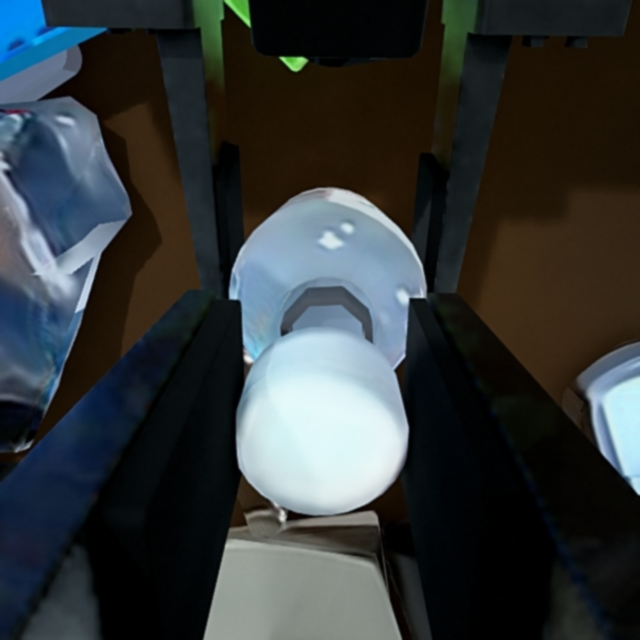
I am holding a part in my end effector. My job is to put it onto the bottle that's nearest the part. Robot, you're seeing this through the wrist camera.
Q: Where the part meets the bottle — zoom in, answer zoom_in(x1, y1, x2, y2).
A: zoom_in(210, 240, 510, 540)
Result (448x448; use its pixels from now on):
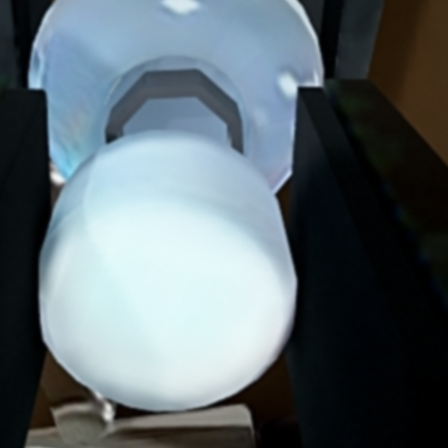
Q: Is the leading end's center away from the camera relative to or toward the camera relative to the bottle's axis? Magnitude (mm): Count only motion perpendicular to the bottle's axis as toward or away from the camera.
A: Away, 2 mm
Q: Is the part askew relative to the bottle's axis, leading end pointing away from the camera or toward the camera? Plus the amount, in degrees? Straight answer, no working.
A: Toward, 5°
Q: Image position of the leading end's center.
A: (167, 237)
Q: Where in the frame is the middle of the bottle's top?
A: (175, 154)
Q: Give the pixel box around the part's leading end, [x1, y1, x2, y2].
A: [52, 130, 283, 336]
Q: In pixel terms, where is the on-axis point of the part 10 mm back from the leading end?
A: (164, 294)
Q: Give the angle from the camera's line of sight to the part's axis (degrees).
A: 28°
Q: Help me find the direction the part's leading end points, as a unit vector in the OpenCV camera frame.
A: [0.02, -0.34, 0.94]
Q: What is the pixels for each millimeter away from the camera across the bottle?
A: 8.1
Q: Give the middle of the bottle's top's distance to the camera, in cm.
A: 10.0 cm
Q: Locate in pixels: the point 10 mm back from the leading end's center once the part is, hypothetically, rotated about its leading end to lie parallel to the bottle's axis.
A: (166, 285)
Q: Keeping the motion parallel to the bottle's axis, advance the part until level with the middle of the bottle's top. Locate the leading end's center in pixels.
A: (168, 168)
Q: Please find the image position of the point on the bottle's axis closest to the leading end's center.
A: (175, 220)
